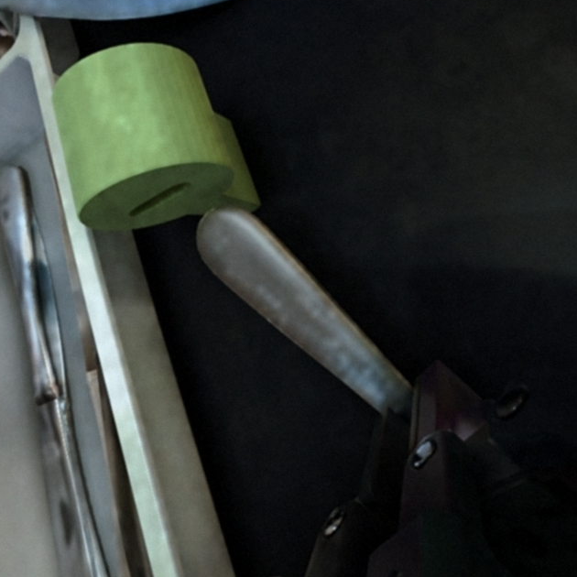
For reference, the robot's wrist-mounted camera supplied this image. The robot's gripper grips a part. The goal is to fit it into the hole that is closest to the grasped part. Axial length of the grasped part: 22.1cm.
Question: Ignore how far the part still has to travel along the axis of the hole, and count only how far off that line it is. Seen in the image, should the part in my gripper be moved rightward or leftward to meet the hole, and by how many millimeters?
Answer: Leftward, 10.9 mm

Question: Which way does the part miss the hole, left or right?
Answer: right

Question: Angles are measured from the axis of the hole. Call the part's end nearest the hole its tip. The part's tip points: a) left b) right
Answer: a

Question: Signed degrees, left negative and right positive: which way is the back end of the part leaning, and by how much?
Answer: +27°
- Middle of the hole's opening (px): (159, 199)
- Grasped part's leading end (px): (204, 216)
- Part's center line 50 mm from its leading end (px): (339, 345)
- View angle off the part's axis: 76°
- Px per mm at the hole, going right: 3.5
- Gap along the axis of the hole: 8.2 mm
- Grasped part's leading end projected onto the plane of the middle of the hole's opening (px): (195, 190)
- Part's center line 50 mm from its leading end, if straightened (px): (262, 398)
